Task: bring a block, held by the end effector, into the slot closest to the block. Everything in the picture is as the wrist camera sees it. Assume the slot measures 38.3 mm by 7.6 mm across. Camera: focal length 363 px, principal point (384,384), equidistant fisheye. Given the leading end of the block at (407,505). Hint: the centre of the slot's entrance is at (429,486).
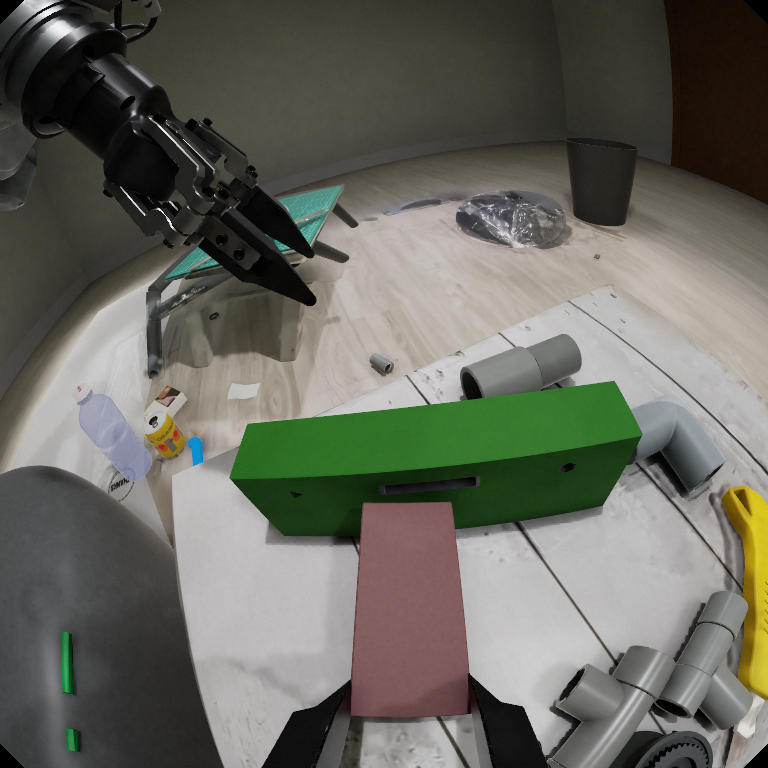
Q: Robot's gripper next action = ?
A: Swing the block's back end 4° toward the viewer, pivoting on its leading end. Roll it 12° anticlockwise, as seen from its back end. Shift the block 9 mm to the right and 5 mm toward the viewer. Then push it straight in.
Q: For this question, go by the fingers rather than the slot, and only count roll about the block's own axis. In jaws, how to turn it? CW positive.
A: -7°
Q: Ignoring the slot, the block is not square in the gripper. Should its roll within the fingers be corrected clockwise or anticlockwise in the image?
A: Anticlockwise
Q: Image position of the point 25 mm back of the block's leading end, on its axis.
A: (408,563)
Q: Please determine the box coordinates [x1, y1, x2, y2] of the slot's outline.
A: [381, 476, 476, 494]
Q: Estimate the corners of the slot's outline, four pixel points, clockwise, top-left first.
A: (381,485), (476,476), (476,485), (384,494)
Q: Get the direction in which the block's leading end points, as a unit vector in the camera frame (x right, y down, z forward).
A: [0.01, -0.74, 0.68]
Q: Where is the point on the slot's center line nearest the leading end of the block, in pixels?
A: (429,498)
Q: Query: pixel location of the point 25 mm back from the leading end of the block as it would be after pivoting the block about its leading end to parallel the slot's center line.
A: (407,562)
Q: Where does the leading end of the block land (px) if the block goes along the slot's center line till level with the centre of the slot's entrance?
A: (406,493)
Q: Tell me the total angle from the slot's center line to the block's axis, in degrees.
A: 4
